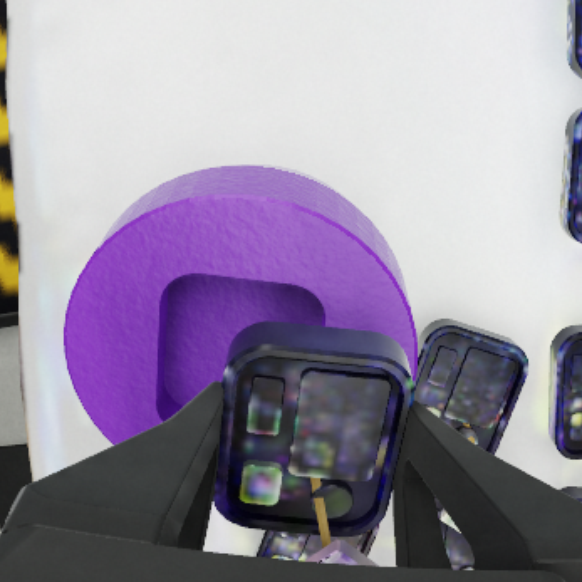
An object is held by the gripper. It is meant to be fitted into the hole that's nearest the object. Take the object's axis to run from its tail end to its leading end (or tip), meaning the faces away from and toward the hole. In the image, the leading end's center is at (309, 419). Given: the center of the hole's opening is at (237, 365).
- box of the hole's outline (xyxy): [155, 268, 330, 450]
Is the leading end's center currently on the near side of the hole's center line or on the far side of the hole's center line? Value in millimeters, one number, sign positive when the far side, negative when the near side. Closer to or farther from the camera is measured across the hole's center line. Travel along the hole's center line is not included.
-5.5
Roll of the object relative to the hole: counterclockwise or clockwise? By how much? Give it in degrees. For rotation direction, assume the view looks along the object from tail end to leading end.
0°
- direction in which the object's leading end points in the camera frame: [0.08, -0.34, 0.94]
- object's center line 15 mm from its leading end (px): (309, 457)
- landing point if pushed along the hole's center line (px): (310, 355)
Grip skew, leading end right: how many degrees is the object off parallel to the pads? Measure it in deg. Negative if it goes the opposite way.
0
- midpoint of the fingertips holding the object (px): (311, 414)
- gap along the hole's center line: 28.1 mm
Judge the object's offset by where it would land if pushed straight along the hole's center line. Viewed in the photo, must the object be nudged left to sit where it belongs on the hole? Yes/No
Yes
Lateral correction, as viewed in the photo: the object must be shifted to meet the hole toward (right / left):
Left
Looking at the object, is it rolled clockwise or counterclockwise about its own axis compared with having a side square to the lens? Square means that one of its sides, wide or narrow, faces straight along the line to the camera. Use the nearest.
clockwise
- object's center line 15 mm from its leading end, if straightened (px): (308, 461)
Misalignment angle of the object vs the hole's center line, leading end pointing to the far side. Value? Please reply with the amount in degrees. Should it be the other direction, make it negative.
4
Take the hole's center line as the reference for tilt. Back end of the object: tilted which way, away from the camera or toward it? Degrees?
Toward the camera, 4°
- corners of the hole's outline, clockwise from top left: (161, 268), (330, 288), (304, 450), (155, 431)
